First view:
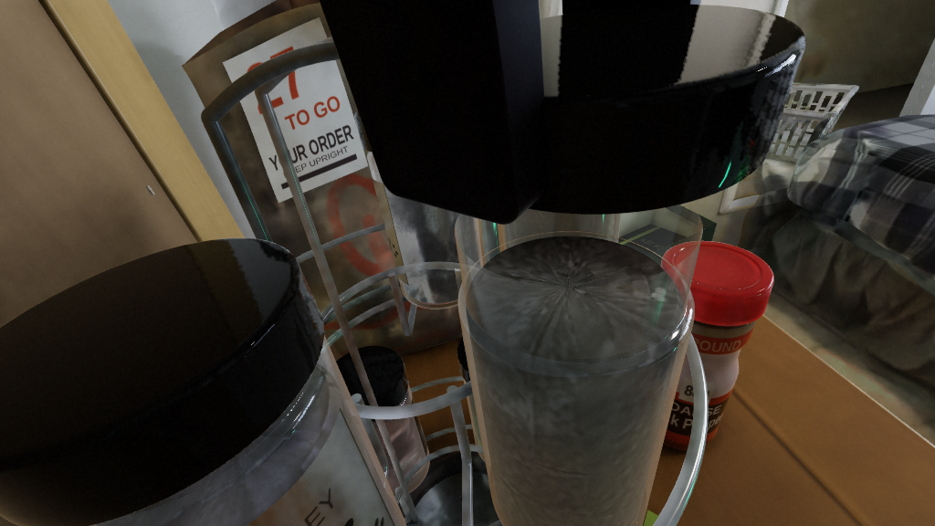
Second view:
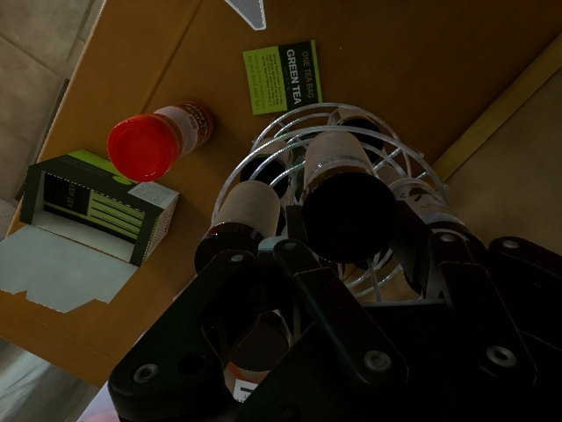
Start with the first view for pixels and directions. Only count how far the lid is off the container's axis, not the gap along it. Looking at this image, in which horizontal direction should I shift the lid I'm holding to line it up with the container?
To the left.

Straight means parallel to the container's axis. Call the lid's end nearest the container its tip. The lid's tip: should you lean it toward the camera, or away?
toward
